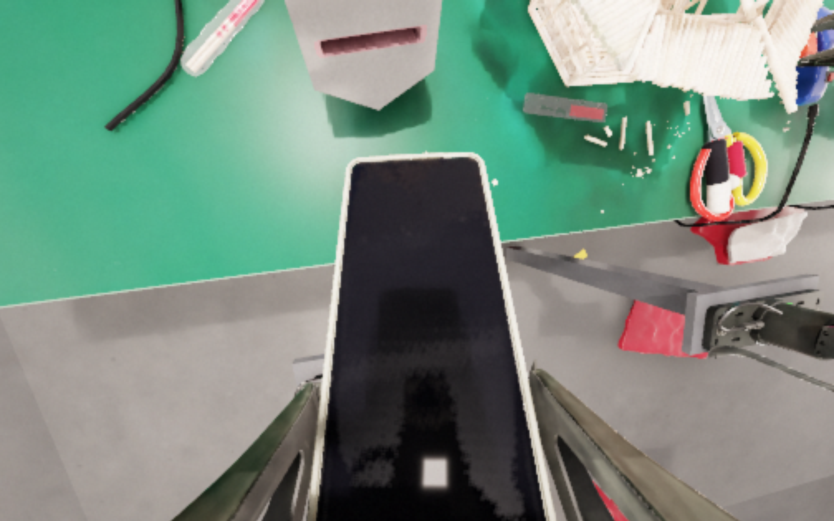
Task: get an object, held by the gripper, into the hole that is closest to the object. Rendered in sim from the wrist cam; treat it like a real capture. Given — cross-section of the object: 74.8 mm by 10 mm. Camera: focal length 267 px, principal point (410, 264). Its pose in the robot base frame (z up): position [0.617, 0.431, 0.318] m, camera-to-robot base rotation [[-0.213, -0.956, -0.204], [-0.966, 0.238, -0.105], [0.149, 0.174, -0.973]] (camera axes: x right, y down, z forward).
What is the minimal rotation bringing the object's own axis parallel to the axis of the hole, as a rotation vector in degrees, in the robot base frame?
[7, -8, 12]

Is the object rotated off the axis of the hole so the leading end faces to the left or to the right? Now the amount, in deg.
11 deg right

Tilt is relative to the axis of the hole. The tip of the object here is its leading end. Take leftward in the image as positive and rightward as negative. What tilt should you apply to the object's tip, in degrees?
11°

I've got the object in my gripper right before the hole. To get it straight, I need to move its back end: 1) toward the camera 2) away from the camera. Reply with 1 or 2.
2

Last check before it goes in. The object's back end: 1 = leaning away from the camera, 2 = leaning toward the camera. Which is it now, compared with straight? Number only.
2

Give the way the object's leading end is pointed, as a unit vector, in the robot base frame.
[0.77, -0.24, -0.59]

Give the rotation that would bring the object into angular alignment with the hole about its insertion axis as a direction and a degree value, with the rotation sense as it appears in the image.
clockwise 3 deg

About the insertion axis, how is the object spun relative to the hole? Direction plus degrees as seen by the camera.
CCW 3°

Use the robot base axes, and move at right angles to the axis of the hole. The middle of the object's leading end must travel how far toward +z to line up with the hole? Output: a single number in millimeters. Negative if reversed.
-12

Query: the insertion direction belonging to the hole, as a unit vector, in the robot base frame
[0.87, 0.00, -0.48]

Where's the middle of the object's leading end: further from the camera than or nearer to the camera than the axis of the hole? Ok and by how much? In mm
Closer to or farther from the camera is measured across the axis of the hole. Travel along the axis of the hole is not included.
13 mm nearer
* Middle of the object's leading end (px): (414, 160)
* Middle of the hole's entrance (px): (372, 41)
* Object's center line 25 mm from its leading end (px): (415, 194)
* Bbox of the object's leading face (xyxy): [355, 150, 473, 168]
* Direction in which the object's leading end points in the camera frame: [-0.02, -0.90, 0.44]
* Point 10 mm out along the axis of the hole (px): (375, 50)
